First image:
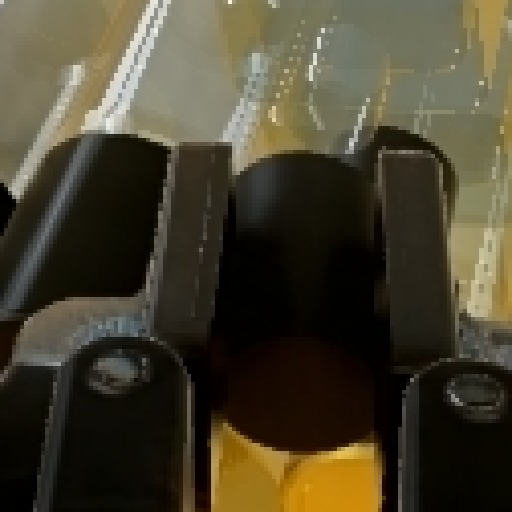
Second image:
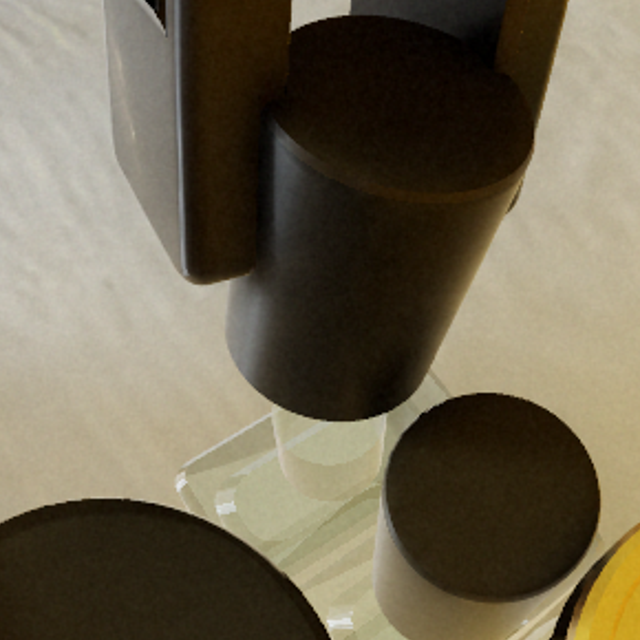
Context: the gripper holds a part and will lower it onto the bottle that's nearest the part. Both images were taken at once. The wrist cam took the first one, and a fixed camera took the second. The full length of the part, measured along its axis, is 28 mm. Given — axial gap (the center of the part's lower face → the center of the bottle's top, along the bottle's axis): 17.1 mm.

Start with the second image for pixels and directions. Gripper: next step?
Swing the part's rear end 11 deg to the left and 4 deg toward the viewer, pivoting on its leading end. Then guide it straight on.
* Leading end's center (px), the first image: x=303, y=210
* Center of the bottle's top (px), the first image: x=328, y=117
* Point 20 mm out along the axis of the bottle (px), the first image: x=295, y=226
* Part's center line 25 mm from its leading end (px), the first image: x=299, y=379
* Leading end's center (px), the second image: x=330, y=329
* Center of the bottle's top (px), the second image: x=329, y=411
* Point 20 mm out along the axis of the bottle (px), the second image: x=326, y=312
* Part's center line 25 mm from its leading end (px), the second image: x=393, y=119
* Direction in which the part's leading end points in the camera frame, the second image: [-0.18, 0.51, 0.84]
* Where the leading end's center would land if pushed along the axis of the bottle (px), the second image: x=332, y=411
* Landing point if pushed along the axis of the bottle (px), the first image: x=331, y=118
